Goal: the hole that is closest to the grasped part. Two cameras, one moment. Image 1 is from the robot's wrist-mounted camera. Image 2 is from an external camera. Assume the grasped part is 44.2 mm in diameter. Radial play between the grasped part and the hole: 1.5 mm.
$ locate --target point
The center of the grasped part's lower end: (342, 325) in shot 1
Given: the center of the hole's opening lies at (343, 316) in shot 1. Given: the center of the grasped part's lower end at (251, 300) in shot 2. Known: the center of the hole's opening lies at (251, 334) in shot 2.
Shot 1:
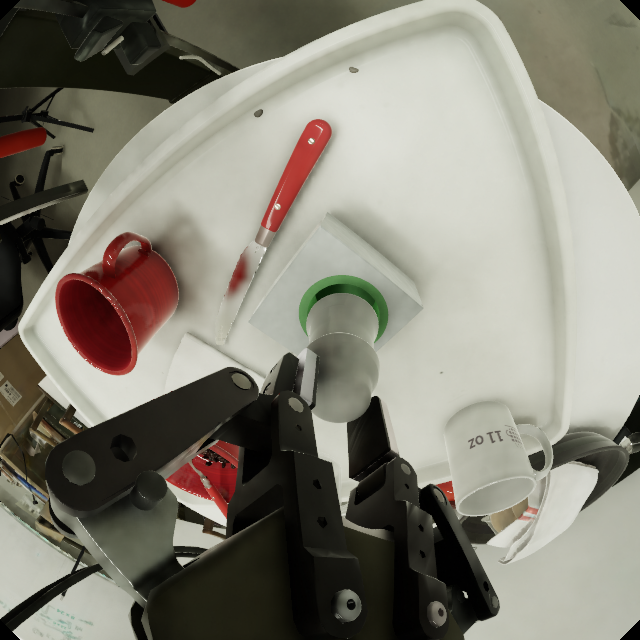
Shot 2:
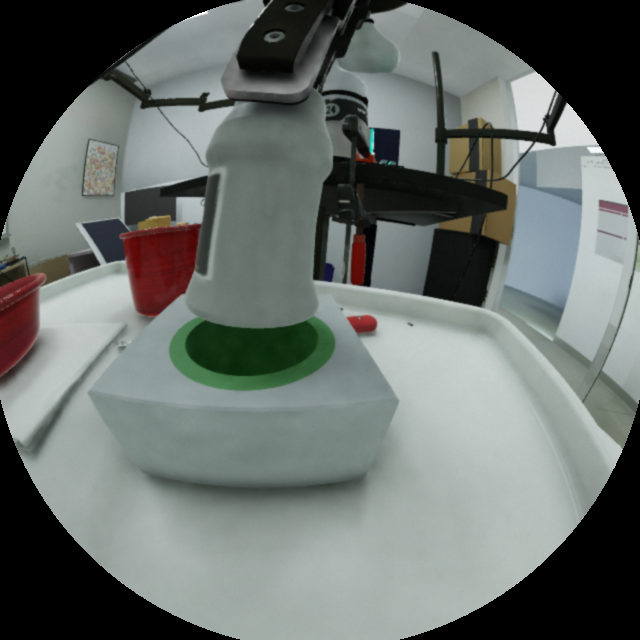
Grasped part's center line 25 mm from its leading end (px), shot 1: (341, 346)
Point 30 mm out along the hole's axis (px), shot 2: (249, 247)
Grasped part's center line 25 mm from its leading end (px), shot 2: (258, 224)
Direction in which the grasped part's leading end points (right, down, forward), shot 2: [-0.15, 0.92, 0.36]
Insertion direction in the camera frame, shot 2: [-0.08, 0.91, 0.40]
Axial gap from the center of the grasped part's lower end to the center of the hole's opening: 12.2 mm
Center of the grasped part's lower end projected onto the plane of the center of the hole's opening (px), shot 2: (253, 333)
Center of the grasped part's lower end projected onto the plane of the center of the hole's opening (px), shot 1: (343, 316)
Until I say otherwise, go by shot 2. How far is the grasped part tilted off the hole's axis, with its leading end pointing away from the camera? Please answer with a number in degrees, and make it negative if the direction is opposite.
-1
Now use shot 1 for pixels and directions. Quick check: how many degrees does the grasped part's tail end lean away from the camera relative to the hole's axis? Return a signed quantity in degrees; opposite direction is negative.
-5
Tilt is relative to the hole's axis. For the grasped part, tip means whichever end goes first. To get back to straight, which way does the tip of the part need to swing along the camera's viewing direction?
Toward the camera
